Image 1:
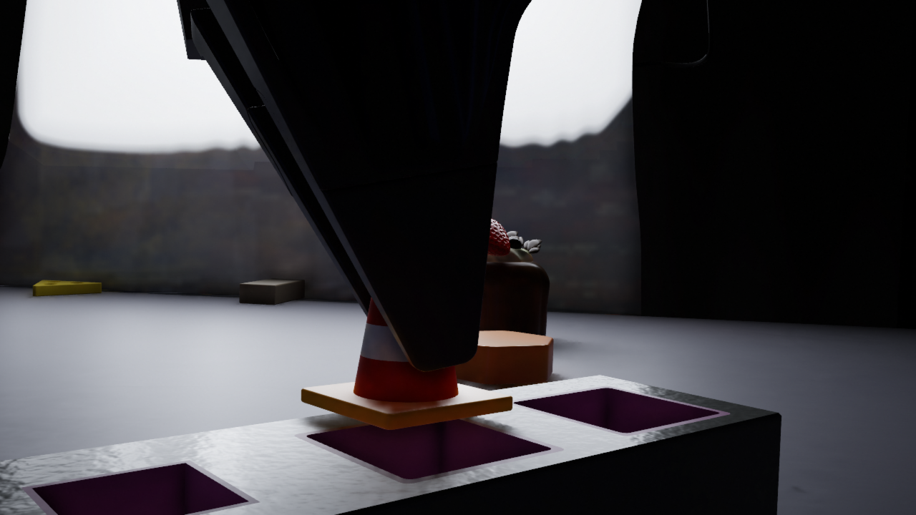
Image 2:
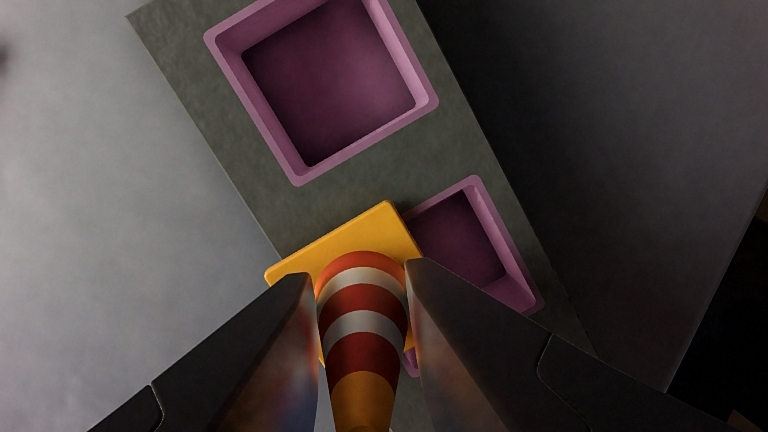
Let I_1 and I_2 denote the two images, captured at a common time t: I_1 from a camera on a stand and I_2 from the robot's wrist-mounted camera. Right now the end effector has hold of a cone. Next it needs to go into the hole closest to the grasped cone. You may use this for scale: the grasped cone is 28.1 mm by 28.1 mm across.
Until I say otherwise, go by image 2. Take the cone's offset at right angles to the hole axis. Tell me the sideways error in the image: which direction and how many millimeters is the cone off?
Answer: Left, 16.1 mm
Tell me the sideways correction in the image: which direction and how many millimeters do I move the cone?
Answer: Right, 16.1 mm
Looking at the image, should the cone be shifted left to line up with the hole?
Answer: No
